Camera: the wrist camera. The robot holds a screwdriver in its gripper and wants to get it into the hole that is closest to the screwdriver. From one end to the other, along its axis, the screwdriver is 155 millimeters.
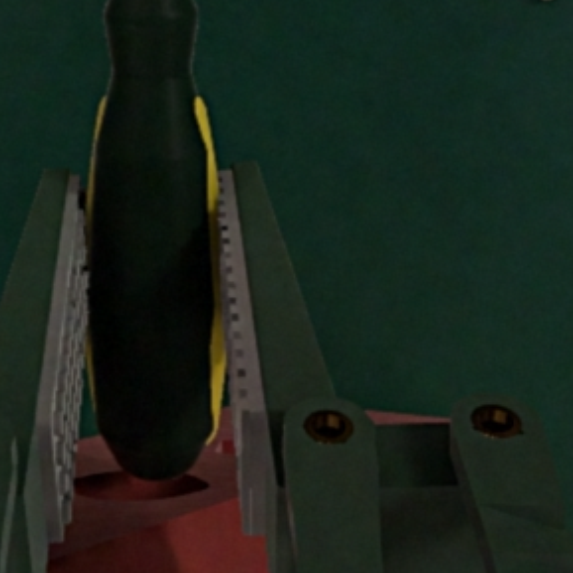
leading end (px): [156, 468]
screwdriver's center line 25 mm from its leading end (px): [155, 345]
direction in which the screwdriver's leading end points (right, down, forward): [0.01, 0.98, 0.19]
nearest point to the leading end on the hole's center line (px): [135, 471]
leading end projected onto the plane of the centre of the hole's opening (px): [157, 482]
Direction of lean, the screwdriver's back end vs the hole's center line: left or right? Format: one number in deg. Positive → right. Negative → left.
0
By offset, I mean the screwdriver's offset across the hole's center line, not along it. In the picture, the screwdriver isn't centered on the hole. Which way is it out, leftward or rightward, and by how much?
Rightward, 4.0 mm
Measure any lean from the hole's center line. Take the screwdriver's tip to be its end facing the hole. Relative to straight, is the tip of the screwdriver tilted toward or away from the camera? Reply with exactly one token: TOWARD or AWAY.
AWAY
